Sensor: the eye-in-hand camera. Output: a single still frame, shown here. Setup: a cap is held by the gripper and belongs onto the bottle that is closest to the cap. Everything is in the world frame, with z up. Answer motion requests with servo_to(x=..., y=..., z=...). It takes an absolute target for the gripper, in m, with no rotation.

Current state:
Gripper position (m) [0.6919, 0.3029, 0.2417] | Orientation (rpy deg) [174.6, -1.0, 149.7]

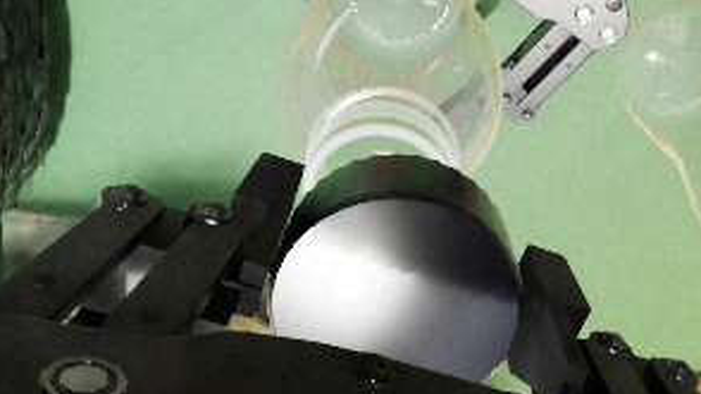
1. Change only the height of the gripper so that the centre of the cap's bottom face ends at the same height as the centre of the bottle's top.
servo_to(x=0.6919, y=0.3029, z=0.2102)
